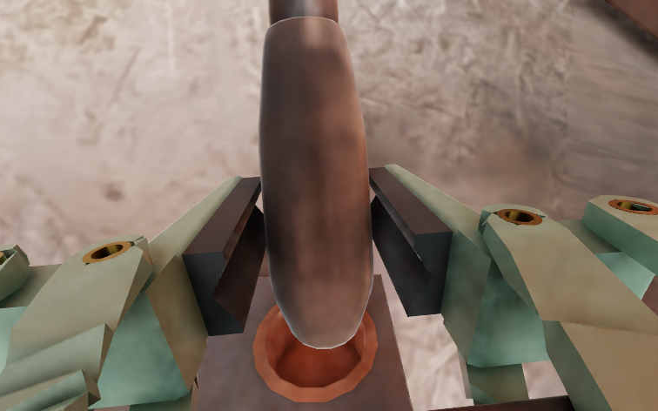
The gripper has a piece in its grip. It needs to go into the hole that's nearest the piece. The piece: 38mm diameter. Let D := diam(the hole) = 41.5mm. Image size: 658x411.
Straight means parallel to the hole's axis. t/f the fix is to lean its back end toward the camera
true
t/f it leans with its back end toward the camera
false
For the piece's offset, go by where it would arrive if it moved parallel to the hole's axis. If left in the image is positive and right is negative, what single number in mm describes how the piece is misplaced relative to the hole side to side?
-4.5 mm
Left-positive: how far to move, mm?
4.5 mm
